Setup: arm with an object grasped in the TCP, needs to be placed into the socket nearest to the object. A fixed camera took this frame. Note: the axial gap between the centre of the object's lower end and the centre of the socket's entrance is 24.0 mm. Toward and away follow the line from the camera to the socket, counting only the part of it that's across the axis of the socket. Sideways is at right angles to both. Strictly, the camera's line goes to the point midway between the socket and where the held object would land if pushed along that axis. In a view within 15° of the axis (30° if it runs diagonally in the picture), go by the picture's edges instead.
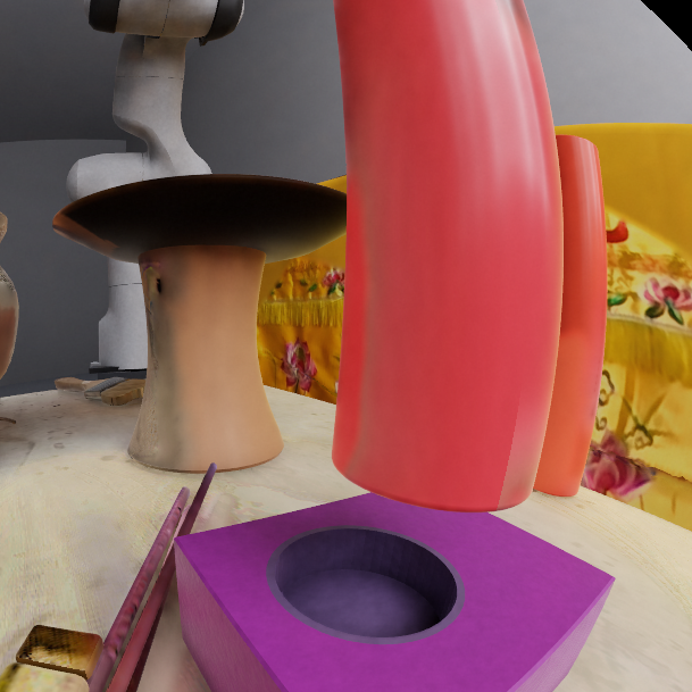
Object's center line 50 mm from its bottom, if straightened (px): [447, 183]
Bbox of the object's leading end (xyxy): [331, 442, 531, 516]
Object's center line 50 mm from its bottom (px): [446, 185]
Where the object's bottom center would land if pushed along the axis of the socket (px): [409, 583]
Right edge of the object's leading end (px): [529, 486]
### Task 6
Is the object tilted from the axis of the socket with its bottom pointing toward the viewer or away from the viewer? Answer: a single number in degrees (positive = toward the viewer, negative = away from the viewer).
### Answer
1
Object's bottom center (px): [431, 471]
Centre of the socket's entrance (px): [367, 573]
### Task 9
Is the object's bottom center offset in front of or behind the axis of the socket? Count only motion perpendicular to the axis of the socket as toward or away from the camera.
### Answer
In front
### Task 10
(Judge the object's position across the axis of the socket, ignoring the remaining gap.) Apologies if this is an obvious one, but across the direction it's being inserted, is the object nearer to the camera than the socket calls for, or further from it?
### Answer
nearer
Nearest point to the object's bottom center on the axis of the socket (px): [383, 462]
